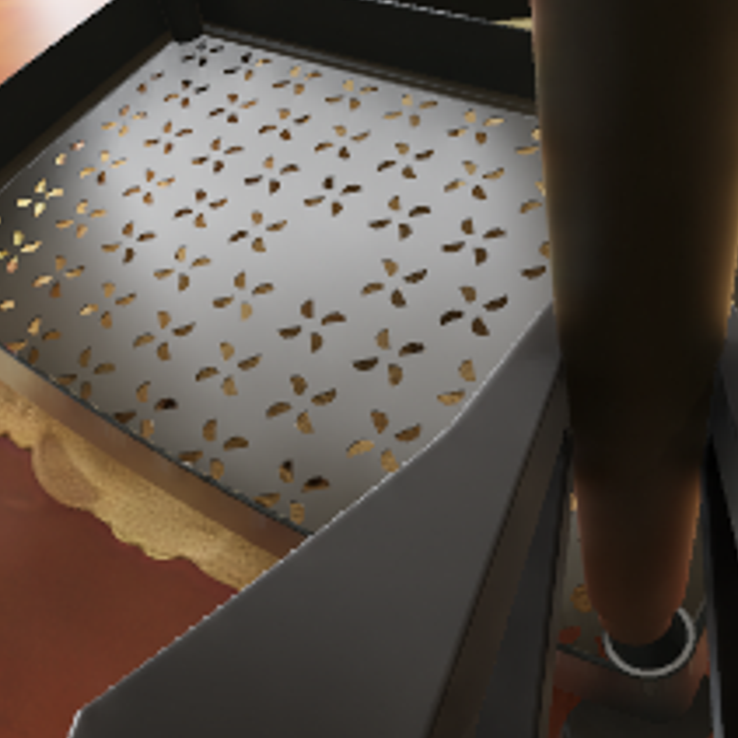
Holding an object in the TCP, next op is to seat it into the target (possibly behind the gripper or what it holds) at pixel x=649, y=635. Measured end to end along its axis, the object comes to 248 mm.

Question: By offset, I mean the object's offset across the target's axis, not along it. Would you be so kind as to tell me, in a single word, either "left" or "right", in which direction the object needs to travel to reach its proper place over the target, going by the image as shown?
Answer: right
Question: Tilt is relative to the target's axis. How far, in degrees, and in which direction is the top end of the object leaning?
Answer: 3° to the right
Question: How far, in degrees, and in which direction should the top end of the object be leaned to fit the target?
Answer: 3° to the left
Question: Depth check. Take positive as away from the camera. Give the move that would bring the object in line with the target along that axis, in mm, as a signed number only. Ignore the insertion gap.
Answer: -1.9
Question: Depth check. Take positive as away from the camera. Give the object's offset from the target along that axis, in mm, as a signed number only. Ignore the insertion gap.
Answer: +1.9
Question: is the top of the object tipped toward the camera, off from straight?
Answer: yes
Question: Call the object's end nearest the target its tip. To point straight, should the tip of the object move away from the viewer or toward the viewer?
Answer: toward
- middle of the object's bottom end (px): (635, 612)
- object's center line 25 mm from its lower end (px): (635, 568)
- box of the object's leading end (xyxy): [598, 578, 672, 646]
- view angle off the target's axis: 21°
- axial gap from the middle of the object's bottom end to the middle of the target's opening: 8.4 mm
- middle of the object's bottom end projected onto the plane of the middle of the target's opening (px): (638, 628)
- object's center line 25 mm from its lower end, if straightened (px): (624, 555)
